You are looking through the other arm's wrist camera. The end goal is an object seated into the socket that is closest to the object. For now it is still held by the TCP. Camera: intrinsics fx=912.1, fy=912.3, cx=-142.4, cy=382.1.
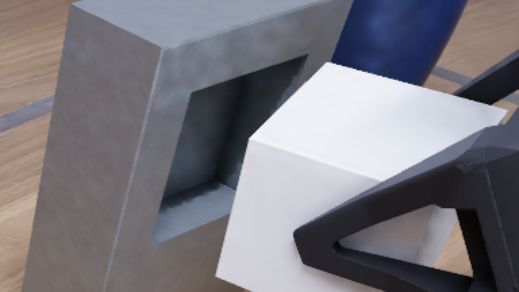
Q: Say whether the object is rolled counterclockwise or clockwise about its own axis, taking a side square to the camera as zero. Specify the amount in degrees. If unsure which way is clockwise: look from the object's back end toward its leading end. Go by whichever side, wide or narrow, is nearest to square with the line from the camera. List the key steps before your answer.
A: Across its leading end, its midline runs from [251, 236] to [289, 98]
Square to the camera, that would run from [233, 248] to [307, 90]
So it's rolled about 35° counterclockwise
Final answer: Counterclockwise, 35°
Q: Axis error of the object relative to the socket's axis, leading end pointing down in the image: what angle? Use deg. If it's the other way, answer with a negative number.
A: 9
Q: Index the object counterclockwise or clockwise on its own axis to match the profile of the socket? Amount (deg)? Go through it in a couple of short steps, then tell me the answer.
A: Across its leading end, its midline runs from [251, 236] to [289, 98]
Matched to the socket, that would run from [246, 241] to [294, 93]
So it's rolled about 8° counterclockwise
Final answer: Clockwise, 8°
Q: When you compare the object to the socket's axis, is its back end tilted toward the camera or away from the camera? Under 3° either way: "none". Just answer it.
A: Away
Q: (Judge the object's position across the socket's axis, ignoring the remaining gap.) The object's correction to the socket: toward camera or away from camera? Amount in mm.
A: Away from camera, 5.1 mm.
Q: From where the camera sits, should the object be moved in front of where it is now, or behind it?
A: behind
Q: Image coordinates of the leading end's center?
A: [269, 171]
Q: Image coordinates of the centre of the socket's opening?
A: [226, 153]
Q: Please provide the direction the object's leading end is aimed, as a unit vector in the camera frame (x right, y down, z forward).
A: [-0.74, -0.44, 0.51]
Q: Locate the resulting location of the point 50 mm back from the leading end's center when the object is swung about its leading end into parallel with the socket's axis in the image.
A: [380, 231]
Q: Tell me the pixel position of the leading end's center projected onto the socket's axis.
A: [272, 177]
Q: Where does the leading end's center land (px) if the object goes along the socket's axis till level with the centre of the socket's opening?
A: [223, 147]
